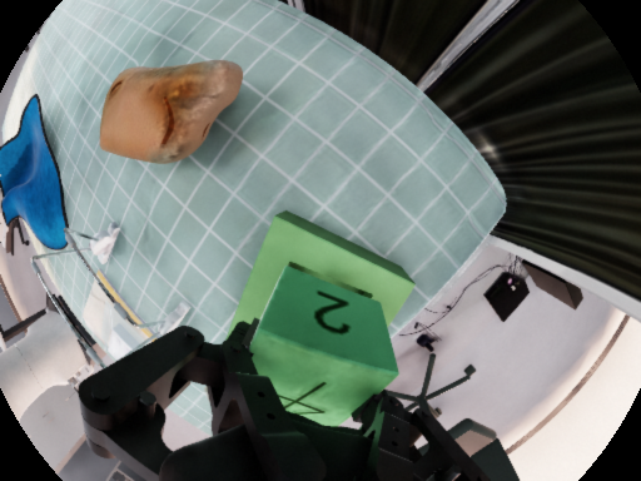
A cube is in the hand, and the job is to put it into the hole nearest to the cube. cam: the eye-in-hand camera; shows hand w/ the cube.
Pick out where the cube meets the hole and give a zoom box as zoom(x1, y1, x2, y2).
zoom(180, 140, 490, 450)
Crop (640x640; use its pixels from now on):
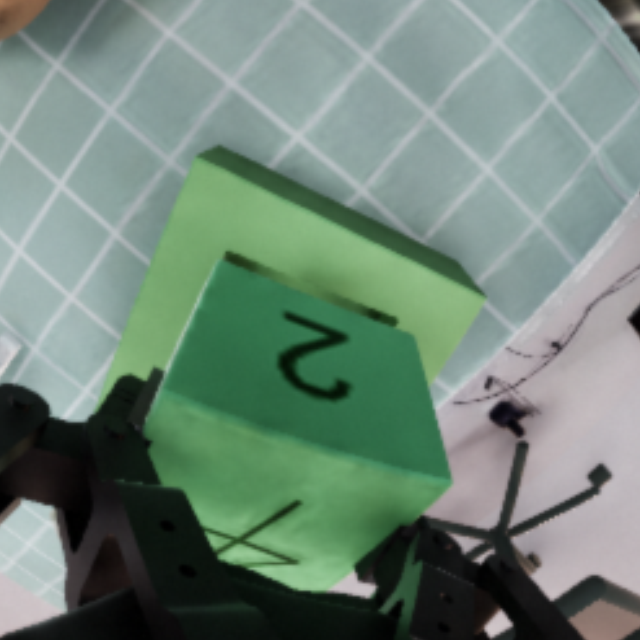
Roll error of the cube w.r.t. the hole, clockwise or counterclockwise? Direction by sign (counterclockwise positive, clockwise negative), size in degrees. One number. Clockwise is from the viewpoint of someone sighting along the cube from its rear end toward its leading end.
-1
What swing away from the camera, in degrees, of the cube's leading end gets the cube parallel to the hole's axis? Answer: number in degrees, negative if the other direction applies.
7
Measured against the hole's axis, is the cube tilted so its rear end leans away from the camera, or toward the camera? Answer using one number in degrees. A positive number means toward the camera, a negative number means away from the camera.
-7
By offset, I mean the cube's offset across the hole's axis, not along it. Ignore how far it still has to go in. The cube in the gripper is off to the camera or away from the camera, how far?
To the camera, 13.5 mm.
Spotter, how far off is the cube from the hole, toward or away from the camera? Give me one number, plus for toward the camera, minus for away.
+13.5 mm
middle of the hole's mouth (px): (273, 362)
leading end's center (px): (271, 377)
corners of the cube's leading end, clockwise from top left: (223, 245), (415, 334), (309, 470), (148, 406)
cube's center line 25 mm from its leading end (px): (264, 427)
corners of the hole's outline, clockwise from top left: (230, 241), (399, 320), (308, 458), (160, 394)
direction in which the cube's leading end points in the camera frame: [0.06, -0.33, 0.94]
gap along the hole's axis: 33.0 mm
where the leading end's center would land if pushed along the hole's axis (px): (278, 334)
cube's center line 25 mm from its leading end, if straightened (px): (264, 420)
